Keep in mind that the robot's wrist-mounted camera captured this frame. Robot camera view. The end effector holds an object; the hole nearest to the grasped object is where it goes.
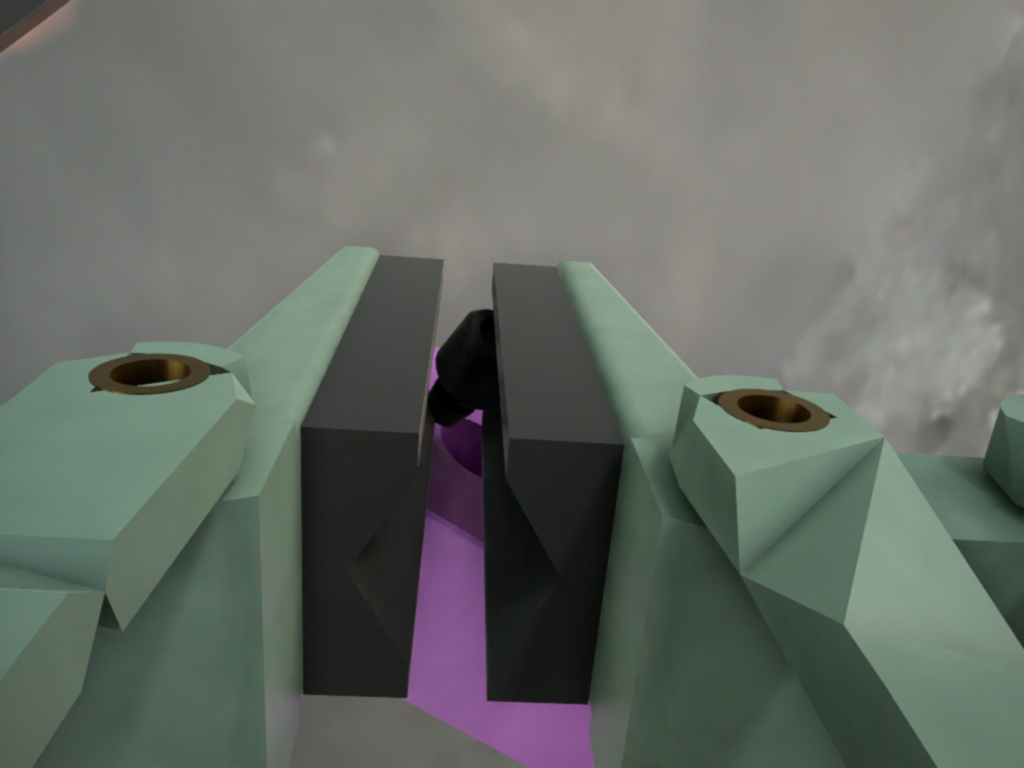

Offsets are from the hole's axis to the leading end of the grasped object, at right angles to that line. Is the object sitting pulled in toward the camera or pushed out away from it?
Pulled in toward the camera, 3.9 mm.
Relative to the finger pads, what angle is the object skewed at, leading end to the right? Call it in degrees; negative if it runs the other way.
-28
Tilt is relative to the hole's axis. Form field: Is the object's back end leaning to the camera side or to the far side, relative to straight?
The back end leans 9° to the camera side.
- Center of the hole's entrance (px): [476, 448]
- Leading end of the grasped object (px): [440, 412]
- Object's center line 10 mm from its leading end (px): [484, 362]
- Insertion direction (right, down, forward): [-0.56, 0.69, 0.45]
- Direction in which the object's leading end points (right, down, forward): [-0.55, 0.59, 0.59]
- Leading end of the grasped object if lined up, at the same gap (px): [490, 430]
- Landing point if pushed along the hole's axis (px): [426, 430]
